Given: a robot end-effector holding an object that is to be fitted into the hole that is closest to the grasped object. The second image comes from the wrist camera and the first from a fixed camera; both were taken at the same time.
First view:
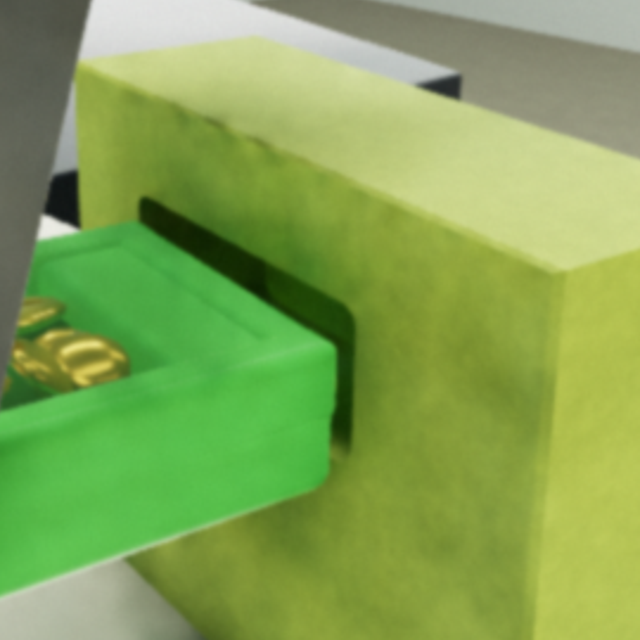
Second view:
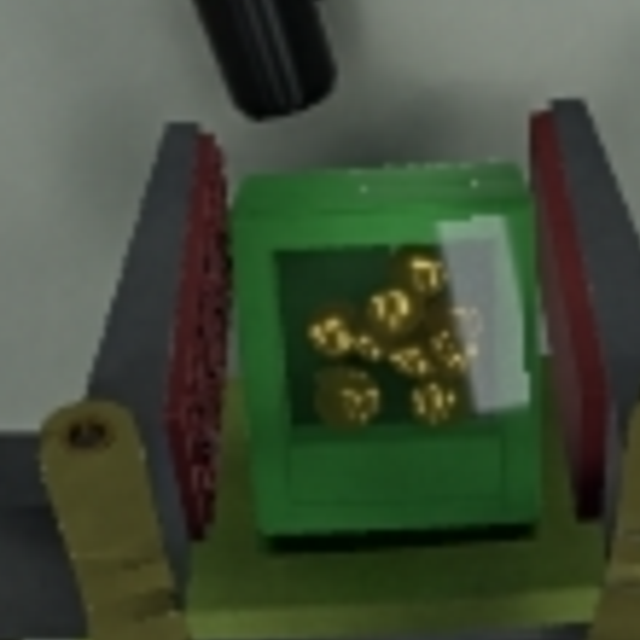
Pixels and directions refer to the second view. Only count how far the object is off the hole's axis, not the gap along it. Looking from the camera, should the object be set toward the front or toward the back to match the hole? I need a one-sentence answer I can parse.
It should be set toward the front.
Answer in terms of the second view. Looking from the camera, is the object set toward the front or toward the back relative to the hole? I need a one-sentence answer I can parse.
It is set toward the back.
